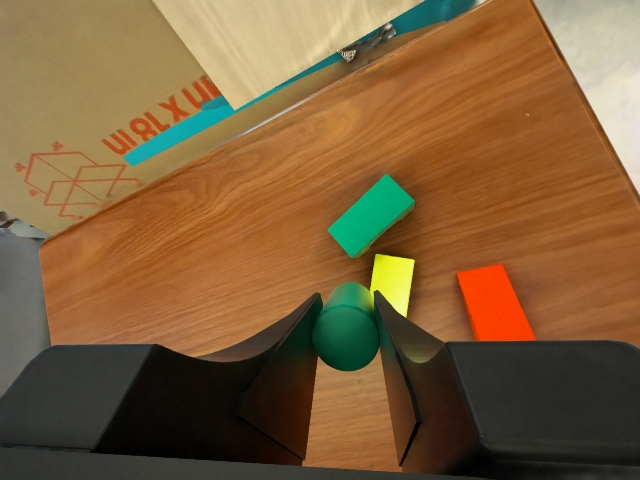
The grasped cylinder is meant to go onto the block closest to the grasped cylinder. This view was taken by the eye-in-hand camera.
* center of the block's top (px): (388, 296)
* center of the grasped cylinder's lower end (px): (351, 304)
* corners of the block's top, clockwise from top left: (375, 253), (415, 259), (402, 342), (363, 332)
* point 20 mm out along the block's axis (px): (386, 300)
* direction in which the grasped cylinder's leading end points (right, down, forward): [0.15, -0.03, 0.99]
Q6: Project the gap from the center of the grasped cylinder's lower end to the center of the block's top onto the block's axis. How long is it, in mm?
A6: Hard to tell when looking along the axis: roughly 17 to 39 mm. A side view would help.
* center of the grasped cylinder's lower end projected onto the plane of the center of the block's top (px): (359, 297)
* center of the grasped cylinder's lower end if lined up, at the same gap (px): (385, 303)
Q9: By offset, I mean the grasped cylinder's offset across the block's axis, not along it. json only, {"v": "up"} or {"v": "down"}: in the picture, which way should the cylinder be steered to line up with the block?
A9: {"v": "up"}
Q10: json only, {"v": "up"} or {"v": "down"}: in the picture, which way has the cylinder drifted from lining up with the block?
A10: {"v": "down"}
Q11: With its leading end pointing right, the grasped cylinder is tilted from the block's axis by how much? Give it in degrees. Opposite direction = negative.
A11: -10
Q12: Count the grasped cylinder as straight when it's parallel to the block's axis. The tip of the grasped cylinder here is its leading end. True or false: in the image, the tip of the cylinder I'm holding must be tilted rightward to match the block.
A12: True
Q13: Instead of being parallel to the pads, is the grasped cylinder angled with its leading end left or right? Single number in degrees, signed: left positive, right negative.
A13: 0
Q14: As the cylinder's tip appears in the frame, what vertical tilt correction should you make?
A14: Tip tilted down
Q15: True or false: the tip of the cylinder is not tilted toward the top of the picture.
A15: False
